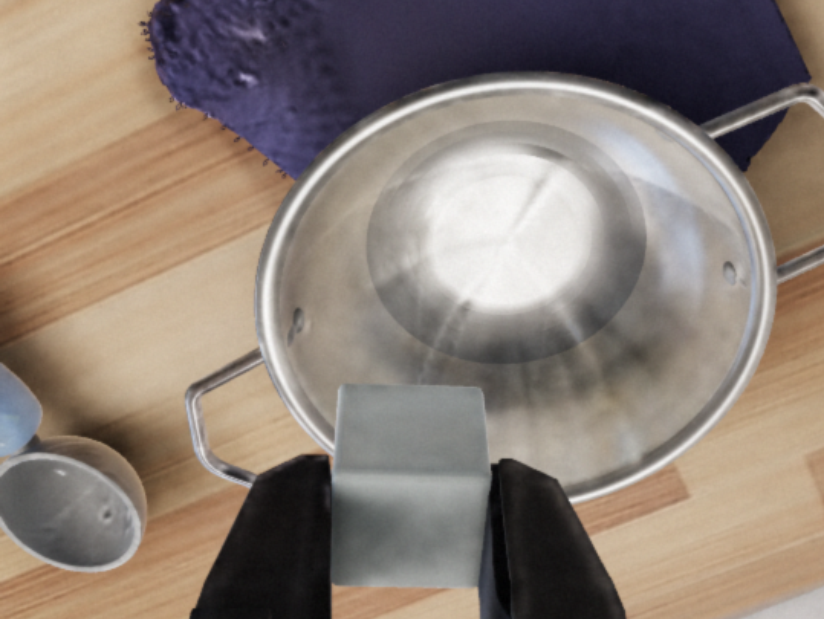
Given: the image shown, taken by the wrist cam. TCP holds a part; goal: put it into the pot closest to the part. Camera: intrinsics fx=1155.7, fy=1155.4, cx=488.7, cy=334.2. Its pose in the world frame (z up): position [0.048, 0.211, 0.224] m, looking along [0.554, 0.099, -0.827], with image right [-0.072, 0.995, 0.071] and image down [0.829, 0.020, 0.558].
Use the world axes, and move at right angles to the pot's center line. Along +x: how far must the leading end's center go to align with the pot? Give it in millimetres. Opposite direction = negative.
-8.7

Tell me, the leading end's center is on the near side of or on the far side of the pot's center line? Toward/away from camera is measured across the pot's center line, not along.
Far side

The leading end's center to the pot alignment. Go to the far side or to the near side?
Near side

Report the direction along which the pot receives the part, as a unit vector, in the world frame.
[0.00, 0.00, -1.00]

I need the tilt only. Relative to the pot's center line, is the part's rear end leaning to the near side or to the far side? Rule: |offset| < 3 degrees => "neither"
neither

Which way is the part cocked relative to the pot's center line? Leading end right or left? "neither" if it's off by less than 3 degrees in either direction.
neither

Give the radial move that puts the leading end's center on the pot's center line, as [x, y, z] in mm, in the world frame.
[-8.7, 21.1, 0.0]

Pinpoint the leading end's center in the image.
[408, 438]

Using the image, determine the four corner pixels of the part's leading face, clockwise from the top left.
[338, 379], [483, 383], [472, 492], [336, 489]

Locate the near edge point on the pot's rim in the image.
[506, 94]

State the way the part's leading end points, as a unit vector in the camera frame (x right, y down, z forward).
[-0.06, -0.55, 0.83]

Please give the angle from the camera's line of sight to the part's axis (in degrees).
39

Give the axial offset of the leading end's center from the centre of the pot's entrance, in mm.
24.4

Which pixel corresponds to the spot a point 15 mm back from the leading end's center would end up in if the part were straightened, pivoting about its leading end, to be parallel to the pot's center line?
[409, 496]

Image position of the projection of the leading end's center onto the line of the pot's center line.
[533, 400]
